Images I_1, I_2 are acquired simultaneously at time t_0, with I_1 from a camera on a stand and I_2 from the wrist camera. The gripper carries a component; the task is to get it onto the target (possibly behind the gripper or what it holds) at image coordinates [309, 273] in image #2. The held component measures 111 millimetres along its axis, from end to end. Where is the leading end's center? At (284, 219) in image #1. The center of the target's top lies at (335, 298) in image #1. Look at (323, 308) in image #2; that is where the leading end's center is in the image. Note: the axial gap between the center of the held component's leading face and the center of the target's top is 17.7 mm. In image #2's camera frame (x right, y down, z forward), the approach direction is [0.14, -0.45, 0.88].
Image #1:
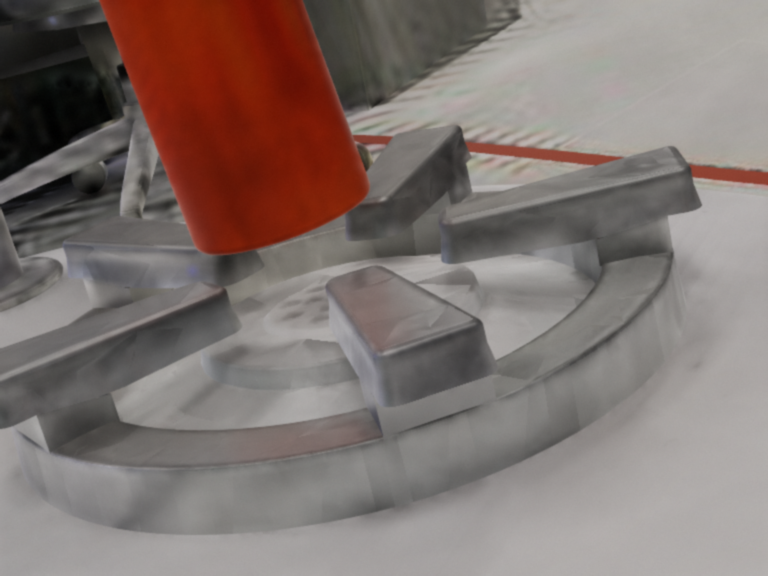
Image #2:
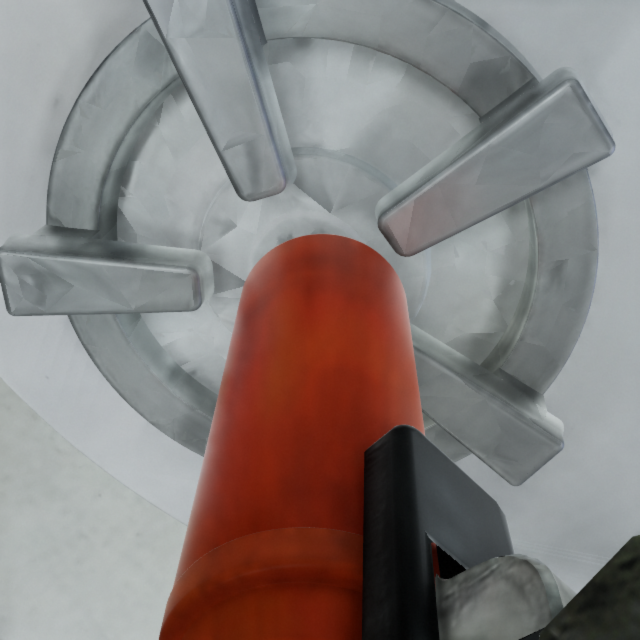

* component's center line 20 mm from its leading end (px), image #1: (249, 122)
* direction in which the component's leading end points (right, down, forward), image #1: [0.31, 0.90, 0.29]
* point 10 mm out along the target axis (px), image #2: (302, 290)
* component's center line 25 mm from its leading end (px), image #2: (318, 371)
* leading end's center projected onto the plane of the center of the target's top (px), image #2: (333, 276)
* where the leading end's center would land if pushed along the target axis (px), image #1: (306, 303)
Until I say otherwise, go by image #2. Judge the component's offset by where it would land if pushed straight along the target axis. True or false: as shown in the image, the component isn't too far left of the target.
True
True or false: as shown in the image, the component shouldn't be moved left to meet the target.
False
